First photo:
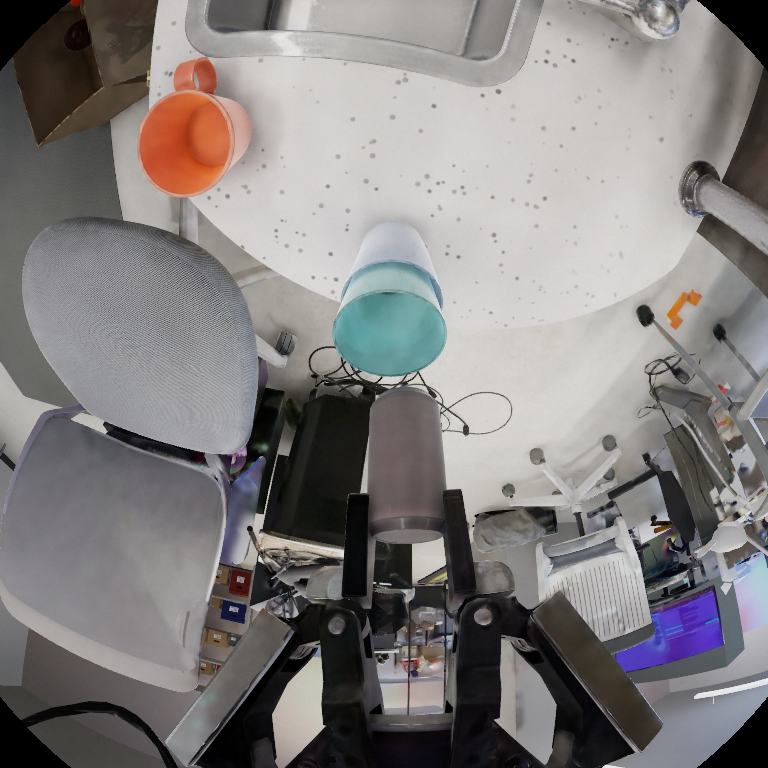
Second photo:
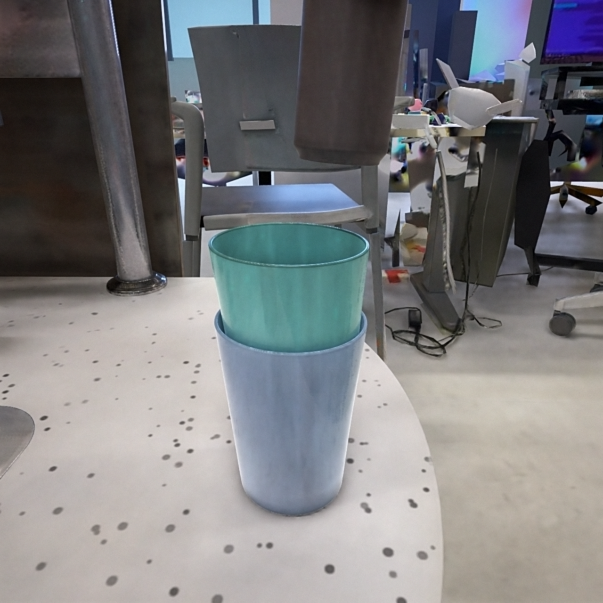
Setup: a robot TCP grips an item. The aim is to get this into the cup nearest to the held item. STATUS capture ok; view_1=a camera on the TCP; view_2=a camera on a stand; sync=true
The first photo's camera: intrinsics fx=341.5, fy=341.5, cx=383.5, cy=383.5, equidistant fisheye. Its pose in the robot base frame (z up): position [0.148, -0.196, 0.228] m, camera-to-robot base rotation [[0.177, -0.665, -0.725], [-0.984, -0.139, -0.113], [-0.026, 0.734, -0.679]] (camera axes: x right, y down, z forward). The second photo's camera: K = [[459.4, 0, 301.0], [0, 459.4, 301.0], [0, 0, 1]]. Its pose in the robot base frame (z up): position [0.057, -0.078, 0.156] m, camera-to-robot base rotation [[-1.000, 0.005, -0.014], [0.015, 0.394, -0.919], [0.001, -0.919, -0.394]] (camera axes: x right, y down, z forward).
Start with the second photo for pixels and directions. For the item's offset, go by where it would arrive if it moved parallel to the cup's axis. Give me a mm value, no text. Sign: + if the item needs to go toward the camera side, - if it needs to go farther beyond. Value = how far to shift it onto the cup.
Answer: 10.0
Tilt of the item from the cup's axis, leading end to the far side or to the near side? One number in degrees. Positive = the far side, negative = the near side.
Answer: -2
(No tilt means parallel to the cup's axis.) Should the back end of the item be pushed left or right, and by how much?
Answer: Left, 4°
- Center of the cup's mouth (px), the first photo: (389, 337)
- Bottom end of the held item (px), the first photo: (404, 404)
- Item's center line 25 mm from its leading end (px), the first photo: (406, 460)
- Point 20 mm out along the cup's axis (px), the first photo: (388, 372)
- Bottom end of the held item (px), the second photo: (338, 161)
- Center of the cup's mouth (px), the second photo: (289, 241)
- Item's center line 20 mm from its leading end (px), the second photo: (346, 87)
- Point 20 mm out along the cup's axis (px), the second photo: (288, 173)
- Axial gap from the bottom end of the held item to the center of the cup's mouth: 22.2 mm
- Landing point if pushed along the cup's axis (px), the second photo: (336, 233)
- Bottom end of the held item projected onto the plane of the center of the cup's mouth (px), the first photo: (403, 366)
